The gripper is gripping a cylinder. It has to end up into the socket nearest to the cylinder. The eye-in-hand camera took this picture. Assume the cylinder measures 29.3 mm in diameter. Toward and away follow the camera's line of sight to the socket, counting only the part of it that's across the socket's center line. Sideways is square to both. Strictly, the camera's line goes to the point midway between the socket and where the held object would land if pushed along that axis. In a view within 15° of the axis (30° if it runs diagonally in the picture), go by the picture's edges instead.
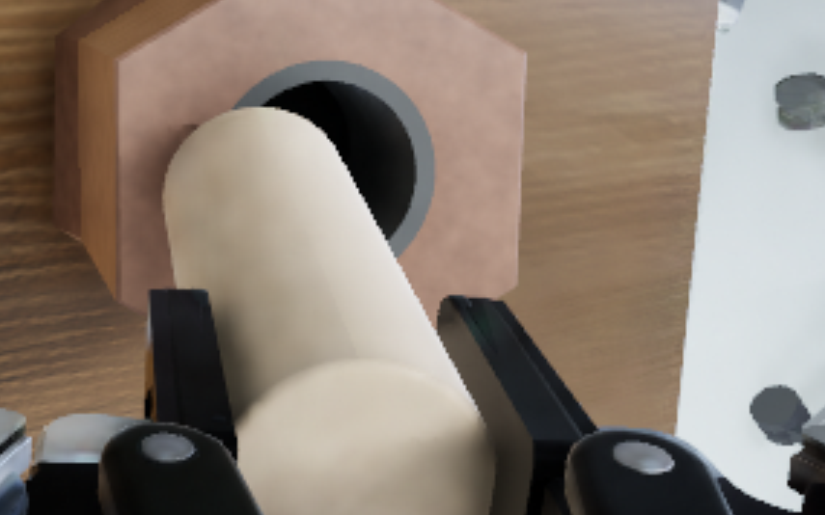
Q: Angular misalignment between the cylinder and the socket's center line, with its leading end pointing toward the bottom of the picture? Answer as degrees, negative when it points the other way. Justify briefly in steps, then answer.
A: Leading end at (254, 193)
50 mm back along its center line: (298, 325)
If it were straight, that would be at (343, 255)
The difference has a component of 83.1 px toward the bottom of the picture
At about 7.88 px/mm, that's 83.1 / 7.88 = 10.5 mm
Its rear end leans asin(10.5 / 50) = 12° that way, so its leading end points toward the top of the picture
=> -12
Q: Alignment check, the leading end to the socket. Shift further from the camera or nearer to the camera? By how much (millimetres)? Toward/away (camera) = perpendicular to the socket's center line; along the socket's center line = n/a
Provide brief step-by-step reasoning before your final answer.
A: Leading end at (254, 193), socket at (323, 177)
Gap along the axis ≈ 4.3 mm
Pushed straight in, it lands at (248, 189)
Its miss has a component of 57.0 px nearer to the camera
Scale that way ≈ 5.88 px/mm
Offset = 57.0 / 5.88 = 9.7 mm
=> Further, 9.7 mm
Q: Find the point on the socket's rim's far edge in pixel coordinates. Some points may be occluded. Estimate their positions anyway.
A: (400, 224)
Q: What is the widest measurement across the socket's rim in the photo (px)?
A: 194 px
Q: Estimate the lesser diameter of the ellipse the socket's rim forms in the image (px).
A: 184 px
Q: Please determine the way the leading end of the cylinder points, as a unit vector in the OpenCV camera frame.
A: [-0.02, -0.35, 0.94]
